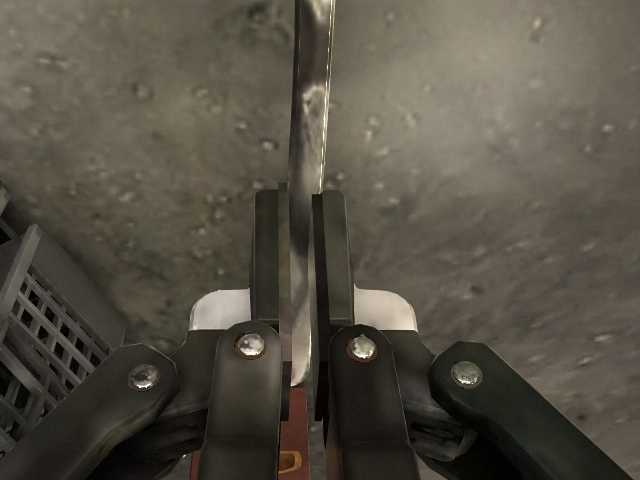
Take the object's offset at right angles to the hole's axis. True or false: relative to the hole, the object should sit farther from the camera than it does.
False
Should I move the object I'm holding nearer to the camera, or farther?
I should move it nearer.
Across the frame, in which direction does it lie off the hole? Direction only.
right
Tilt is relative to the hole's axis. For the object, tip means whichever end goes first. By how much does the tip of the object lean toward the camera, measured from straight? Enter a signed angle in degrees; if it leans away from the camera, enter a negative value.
-12°
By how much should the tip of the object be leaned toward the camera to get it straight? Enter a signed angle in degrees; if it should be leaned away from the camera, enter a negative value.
12°
